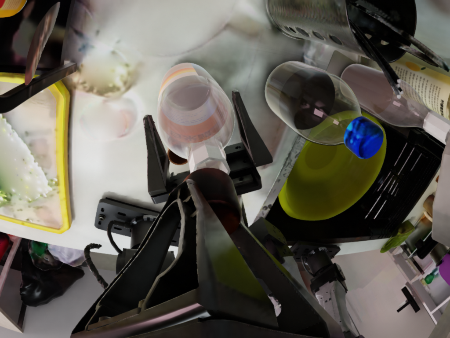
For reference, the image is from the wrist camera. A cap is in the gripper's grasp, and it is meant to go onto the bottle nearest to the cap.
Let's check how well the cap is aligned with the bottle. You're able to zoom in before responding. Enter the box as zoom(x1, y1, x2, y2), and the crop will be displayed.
zoom(160, 130, 260, 230)
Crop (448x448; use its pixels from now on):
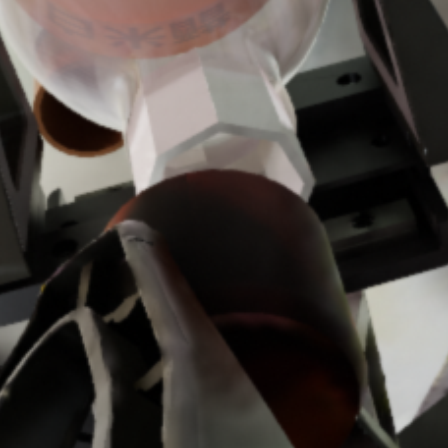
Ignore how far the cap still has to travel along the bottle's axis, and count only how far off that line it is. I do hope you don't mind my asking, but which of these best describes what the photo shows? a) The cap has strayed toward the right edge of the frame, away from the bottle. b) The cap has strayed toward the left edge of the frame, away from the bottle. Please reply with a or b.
b
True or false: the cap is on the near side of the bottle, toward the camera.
True
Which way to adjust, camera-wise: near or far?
Far.
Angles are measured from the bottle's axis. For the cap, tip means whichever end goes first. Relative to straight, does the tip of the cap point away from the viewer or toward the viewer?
away
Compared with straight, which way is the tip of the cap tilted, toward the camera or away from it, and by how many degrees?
Away from the camera, 4°
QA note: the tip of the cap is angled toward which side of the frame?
Right
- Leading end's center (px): (212,273)
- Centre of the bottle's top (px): (228,197)
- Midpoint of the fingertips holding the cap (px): (202,338)
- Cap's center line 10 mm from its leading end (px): (221,327)
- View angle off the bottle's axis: 36°
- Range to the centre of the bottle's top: 13.2 cm
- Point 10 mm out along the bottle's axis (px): (242,244)
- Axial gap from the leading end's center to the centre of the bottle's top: 14.6 mm
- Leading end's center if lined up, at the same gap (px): (249,268)
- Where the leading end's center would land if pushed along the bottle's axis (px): (195,201)
